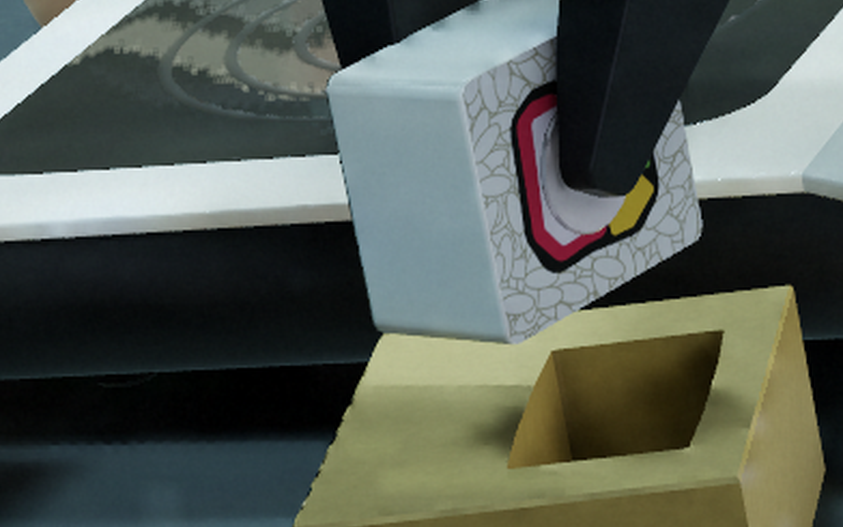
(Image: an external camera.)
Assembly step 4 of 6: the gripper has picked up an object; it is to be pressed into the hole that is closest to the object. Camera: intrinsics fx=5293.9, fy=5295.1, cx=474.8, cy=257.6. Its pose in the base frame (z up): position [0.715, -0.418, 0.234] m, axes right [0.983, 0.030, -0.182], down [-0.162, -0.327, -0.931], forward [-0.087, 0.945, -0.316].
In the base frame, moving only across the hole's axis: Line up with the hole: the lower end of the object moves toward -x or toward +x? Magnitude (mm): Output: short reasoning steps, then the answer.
Move to the right ≈ 6.2 mm, along [1.00, 0.07, 0.00]
Move away from the viewer ≈ -0.4 mm, along [-0.07, 1.00, 0.00]
x: 6.2 × 1.0 + -0.4 × -0.07 = 6.2 mm
Answer: +x, 6.2 mm

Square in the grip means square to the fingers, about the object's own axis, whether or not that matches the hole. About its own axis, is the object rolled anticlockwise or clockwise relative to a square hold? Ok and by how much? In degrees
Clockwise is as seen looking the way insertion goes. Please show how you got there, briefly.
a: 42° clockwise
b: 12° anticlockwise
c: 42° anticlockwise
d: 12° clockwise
Across its leading end, its midline runs from (474, 281) to (610, 292)
Square in the fingers, that would run from (465, 288) to (620, 286)
So it's rolled about 12° clockwise
Answer: d

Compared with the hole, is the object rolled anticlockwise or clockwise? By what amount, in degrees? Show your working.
Across its leading end, its midline runs from (474, 281) to (610, 292)
Matched to the hole, that would run from (456, 298) to (628, 276)
So it's rolled about 30° clockwise
Answer: Clockwise, 30°

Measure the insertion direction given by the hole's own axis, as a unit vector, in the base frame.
[0.00, 0.00, -1.00]

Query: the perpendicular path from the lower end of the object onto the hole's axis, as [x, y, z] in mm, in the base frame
[6.2, 0.1, 0.0]

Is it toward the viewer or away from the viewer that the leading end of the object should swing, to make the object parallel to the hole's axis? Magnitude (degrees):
Away, 1°

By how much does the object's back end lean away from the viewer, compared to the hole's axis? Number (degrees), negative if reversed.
1
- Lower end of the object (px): (542, 287)
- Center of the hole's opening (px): (617, 397)
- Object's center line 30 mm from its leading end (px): (493, 36)
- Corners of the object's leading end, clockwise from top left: (375, 338), (570, 228), (705, 237), (511, 350)
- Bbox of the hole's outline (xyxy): [501, 328, 728, 469]
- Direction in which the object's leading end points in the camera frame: [0.18, 0.94, 0.30]
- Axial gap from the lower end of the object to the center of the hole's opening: 14.7 mm
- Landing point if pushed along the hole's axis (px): (564, 406)
